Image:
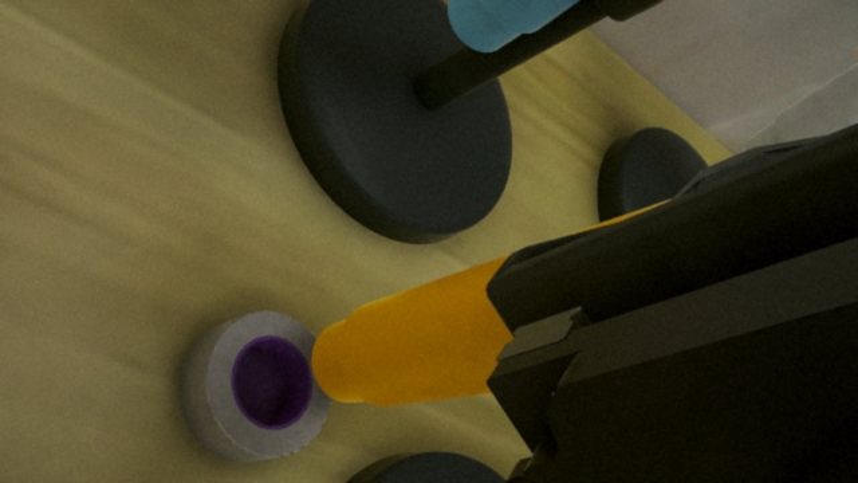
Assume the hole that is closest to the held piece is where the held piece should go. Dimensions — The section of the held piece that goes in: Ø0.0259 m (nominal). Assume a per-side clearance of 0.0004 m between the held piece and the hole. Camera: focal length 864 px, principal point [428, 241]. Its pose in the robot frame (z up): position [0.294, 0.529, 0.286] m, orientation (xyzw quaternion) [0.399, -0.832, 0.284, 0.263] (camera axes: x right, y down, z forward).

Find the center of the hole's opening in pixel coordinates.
[273, 382]
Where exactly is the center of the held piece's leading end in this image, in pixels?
[344, 362]
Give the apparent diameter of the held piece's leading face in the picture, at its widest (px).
80 px
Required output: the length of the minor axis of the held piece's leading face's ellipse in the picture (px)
65 px
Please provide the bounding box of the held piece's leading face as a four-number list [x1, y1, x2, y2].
[310, 323, 376, 402]
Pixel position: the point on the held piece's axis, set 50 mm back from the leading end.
[451, 337]
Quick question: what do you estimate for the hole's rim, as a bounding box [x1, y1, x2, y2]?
[234, 339, 309, 425]
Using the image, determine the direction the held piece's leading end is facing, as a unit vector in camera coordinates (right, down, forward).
[-0.64, 0.24, 0.73]
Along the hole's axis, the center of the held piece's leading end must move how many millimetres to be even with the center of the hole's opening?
16.7 mm
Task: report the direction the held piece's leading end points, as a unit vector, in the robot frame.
[0.00, -0.04, -1.00]
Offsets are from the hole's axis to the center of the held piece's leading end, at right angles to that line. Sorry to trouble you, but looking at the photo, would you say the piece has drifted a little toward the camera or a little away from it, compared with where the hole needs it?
away
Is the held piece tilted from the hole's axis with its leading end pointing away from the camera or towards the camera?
Away
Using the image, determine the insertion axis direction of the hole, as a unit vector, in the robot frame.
[0.00, 0.00, -1.00]
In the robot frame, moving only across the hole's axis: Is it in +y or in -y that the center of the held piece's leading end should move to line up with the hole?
+y
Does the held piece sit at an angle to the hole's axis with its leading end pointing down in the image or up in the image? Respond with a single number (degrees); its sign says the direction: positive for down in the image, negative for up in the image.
-1
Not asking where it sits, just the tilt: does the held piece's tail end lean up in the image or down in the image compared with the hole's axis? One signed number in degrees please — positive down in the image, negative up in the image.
+1
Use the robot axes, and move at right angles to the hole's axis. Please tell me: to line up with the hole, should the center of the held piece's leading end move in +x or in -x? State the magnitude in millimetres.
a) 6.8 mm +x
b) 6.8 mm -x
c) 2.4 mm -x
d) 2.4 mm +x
a
